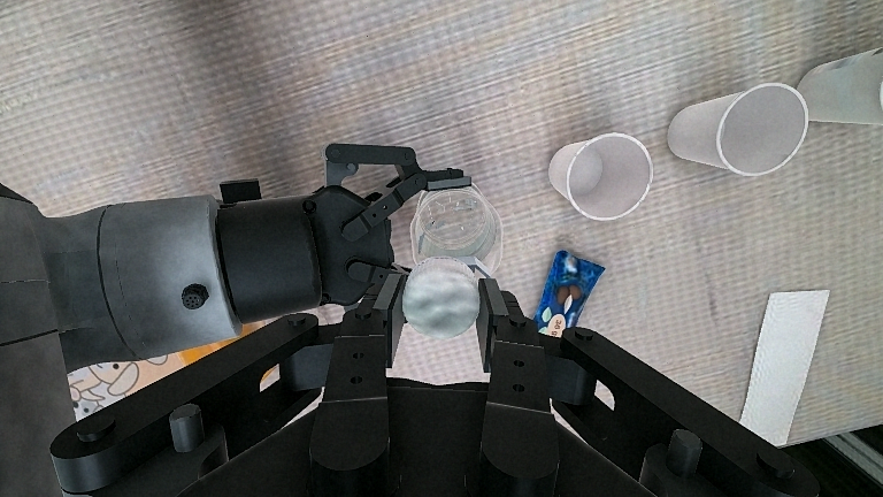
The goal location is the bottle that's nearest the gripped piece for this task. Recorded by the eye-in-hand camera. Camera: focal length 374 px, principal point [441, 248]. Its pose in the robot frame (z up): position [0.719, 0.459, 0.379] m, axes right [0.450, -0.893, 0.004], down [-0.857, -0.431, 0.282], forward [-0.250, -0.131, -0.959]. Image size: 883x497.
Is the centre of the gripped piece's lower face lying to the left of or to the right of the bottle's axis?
left

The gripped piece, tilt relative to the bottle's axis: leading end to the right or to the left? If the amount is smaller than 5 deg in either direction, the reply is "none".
none

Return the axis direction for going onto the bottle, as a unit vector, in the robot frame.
[0.00, 0.00, -1.00]

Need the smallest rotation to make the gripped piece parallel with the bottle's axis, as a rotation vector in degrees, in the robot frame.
[1, 1, 0]

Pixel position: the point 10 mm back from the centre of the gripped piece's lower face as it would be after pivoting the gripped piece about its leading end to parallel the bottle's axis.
[441, 298]

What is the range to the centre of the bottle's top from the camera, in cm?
17.2 cm

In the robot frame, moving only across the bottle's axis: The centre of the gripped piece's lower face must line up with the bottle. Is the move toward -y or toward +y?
-y

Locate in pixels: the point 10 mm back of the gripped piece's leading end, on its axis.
[441, 298]

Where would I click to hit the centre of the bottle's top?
[466, 290]

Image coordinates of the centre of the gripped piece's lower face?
[441, 289]

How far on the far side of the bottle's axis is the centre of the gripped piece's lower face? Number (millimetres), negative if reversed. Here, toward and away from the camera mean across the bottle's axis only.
-4

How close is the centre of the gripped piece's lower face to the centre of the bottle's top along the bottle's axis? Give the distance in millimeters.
6 mm

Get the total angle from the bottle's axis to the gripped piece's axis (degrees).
2 deg
